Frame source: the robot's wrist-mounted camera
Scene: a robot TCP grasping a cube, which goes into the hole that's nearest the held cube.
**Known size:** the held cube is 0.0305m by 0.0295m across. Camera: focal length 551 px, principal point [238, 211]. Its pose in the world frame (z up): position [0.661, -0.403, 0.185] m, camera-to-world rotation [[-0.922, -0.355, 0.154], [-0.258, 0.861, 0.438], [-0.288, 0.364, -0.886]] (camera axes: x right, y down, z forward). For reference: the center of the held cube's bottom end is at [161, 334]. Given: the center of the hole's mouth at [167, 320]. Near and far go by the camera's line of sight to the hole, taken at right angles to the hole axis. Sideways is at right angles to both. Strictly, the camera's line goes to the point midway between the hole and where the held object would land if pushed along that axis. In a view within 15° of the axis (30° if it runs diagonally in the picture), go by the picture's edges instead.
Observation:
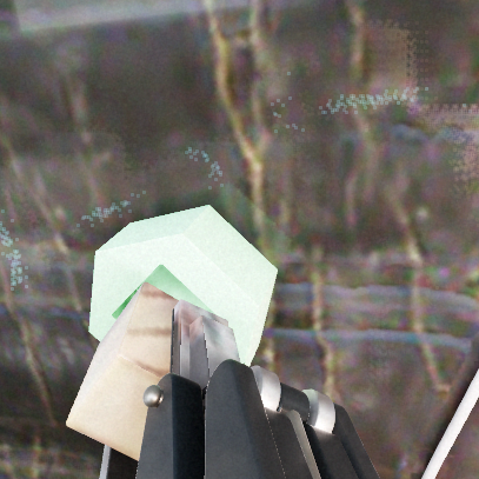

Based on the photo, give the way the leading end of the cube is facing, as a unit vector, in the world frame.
[0.25, 0.00, -0.97]

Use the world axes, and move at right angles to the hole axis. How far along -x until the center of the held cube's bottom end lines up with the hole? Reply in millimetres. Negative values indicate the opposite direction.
-5.1

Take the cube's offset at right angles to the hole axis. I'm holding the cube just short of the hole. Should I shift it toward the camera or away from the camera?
I should shift it away from the camera.

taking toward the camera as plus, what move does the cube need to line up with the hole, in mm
-13.5 mm

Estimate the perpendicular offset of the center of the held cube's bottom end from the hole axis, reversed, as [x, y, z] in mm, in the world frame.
[5.1, 12.6, 0.0]

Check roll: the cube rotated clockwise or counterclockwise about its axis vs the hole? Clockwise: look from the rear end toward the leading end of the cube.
Counterclockwise

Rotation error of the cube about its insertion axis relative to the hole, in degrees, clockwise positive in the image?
-6.1

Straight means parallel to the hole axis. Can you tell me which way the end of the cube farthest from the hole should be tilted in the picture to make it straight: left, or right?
Left

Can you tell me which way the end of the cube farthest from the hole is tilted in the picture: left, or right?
Right

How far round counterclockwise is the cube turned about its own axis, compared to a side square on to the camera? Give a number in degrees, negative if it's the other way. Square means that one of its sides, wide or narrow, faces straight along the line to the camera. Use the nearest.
-18.5

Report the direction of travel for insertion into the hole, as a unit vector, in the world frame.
[0.00, 0.00, -1.00]

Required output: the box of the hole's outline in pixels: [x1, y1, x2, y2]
[110, 262, 228, 373]

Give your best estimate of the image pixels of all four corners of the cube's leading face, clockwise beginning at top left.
[145, 279], [226, 325], [176, 384], [98, 343]

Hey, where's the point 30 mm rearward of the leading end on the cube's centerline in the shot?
[142, 405]

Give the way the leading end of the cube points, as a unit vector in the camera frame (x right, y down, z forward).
[0.05, -0.44, 0.90]

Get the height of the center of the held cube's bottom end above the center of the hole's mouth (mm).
22.9 mm

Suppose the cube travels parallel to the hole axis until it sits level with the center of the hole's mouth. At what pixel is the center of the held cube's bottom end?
[187, 298]

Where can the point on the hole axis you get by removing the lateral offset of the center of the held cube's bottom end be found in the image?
[139, 357]
